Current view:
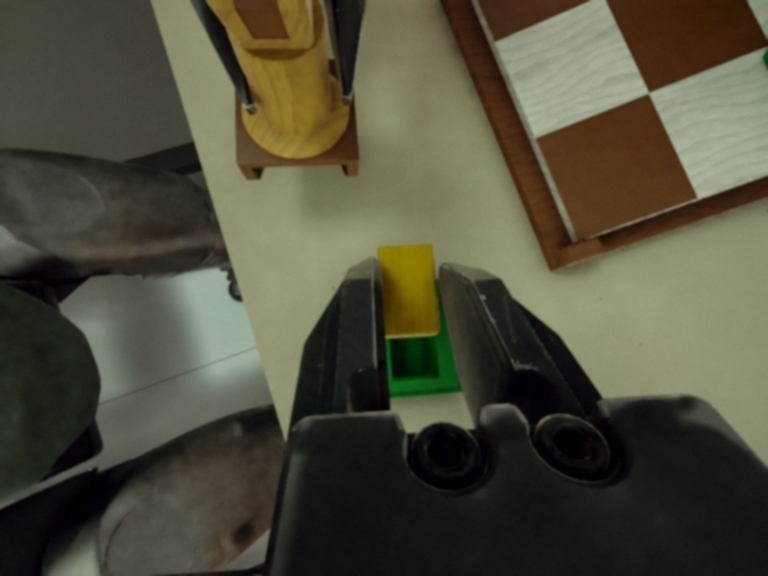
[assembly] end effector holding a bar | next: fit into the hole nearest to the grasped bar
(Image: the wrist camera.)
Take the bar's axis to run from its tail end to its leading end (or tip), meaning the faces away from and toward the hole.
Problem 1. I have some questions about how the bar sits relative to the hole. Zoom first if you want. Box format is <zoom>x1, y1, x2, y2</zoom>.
<zoom>240, 200, 470, 430</zoom>
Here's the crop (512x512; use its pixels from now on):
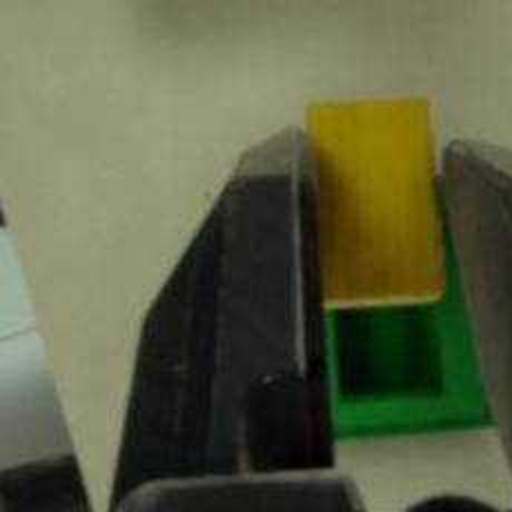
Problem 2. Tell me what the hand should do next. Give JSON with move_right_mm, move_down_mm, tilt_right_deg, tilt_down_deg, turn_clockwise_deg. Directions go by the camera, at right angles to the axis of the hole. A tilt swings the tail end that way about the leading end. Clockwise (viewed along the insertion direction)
{"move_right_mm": 5.3, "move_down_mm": 14.1, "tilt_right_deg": 5, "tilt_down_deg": 1, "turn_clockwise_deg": -1}
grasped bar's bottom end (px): (369, 213)
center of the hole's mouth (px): (385, 315)
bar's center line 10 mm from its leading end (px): (373, 202)
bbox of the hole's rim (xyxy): [325, 229, 445, 405]
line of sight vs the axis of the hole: 9°
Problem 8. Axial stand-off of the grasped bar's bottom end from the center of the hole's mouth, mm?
Hard to tell from nearly end-on: probably 11 to 26 mm. A side view would help.
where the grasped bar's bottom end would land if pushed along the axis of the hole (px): (352, 230)
